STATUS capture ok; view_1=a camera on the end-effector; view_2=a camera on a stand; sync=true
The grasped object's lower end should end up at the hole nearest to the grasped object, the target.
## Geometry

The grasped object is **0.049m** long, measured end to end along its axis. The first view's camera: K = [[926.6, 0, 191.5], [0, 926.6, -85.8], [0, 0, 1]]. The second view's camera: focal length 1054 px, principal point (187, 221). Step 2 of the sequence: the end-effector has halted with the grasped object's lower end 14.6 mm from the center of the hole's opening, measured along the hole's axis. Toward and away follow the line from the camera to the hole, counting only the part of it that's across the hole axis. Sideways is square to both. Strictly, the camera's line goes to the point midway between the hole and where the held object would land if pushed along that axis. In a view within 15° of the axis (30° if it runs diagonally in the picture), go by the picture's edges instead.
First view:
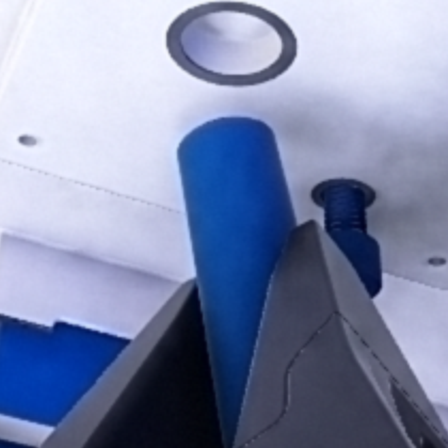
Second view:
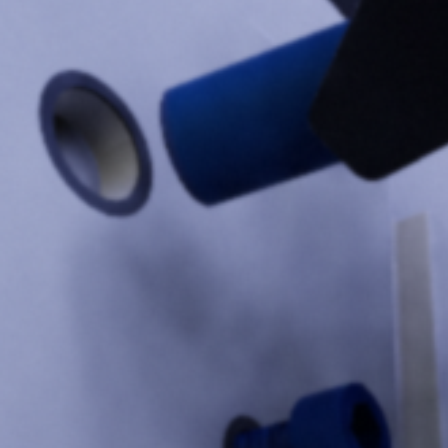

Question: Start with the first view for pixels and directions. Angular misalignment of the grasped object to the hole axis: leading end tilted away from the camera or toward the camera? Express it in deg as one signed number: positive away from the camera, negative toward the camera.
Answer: 1
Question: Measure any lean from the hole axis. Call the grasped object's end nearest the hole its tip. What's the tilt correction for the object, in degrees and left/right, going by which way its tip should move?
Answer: 14° right
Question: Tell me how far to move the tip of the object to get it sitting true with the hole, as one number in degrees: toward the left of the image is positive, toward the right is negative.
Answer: -14°
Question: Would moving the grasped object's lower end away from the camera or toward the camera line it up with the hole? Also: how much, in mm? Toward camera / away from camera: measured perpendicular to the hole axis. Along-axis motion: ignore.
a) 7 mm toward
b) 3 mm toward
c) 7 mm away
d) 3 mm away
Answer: a
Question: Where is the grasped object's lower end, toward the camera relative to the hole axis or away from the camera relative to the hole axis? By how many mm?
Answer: Away, 7 mm
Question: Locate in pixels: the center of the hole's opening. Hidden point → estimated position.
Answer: (231, 45)
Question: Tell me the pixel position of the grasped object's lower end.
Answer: (225, 144)
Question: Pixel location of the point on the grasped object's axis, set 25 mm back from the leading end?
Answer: (256, 293)
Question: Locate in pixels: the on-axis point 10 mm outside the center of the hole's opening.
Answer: (227, 94)
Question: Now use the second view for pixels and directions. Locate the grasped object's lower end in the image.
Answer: (187, 148)
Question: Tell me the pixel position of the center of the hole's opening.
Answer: (98, 142)
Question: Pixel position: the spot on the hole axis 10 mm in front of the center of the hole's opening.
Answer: (152, 113)
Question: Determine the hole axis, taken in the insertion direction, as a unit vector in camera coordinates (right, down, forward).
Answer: [-0.76, 0.35, 0.55]
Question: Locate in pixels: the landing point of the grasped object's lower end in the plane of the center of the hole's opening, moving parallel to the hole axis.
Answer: (106, 189)
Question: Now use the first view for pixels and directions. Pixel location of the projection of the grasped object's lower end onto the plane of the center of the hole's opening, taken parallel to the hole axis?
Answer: (231, 72)
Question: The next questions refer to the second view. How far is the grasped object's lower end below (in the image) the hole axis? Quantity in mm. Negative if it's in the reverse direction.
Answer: 6
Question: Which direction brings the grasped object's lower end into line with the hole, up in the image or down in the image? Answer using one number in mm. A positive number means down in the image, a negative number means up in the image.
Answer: -6
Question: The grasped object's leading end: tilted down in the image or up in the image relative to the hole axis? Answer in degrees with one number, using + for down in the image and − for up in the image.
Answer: -7
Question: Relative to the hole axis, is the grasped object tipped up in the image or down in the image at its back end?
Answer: Down
